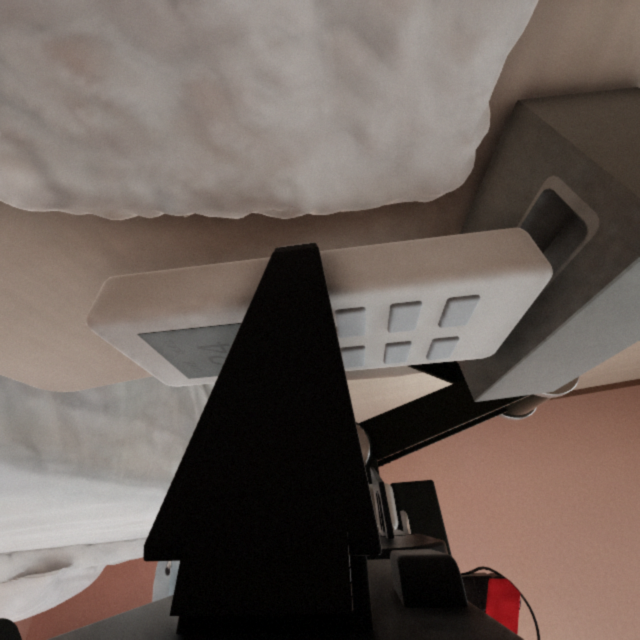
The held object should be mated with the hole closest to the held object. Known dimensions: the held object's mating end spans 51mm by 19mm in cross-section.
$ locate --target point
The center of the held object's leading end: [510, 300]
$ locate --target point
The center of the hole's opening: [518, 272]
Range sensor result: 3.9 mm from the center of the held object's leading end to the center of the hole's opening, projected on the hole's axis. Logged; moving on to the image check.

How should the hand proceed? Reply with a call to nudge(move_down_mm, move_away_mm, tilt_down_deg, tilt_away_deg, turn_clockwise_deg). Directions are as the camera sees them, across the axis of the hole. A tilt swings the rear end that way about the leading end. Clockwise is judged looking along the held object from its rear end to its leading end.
nudge(-9.2, 0.1, 1, -5, 2)
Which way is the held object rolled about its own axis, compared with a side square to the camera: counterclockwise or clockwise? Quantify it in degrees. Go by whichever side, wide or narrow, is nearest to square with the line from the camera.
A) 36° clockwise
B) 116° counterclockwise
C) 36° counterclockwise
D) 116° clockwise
C
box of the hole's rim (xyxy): [476, 183, 592, 337]
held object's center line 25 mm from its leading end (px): [436, 308]
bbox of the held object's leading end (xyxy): [479, 227, 562, 356]
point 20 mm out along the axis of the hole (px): [461, 279]
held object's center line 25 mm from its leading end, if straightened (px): [439, 309]
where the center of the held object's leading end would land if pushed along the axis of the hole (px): [521, 299]
